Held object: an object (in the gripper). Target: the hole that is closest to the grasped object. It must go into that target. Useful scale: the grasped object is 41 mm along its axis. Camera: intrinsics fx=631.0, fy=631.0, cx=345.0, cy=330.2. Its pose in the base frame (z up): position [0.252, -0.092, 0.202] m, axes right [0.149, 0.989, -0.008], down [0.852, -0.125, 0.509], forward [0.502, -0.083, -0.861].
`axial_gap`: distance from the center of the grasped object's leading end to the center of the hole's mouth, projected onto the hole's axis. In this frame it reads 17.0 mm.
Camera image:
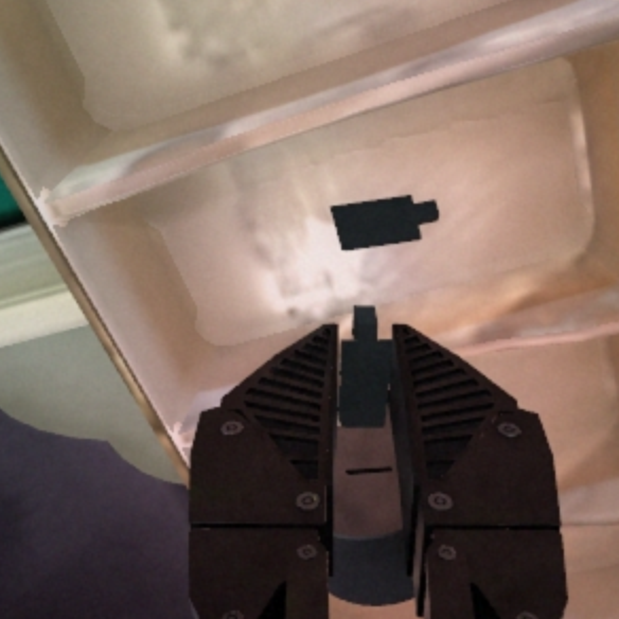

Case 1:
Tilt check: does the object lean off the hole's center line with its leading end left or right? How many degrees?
left, 9.7°
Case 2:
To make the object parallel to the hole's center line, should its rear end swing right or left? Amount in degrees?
left, 9.7°
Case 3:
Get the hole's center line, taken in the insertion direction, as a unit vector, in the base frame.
[1.00, 0.00, 0.00]
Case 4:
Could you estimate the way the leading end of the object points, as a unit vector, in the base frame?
[0.99, -0.17, -0.01]
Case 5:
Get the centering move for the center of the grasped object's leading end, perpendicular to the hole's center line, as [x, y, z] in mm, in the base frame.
[0.0, -0.1, 0.2]
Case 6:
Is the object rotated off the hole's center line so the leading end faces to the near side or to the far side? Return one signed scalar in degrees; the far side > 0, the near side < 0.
1.8
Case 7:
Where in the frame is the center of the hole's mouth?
(369, 470)
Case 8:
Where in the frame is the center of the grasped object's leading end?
(361, 428)
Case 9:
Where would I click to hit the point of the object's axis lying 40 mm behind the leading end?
(367, 312)
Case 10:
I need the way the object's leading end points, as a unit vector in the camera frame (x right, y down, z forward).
[-0.02, 0.85, 0.52]
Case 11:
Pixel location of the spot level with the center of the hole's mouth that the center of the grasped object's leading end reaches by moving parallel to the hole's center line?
(369, 470)
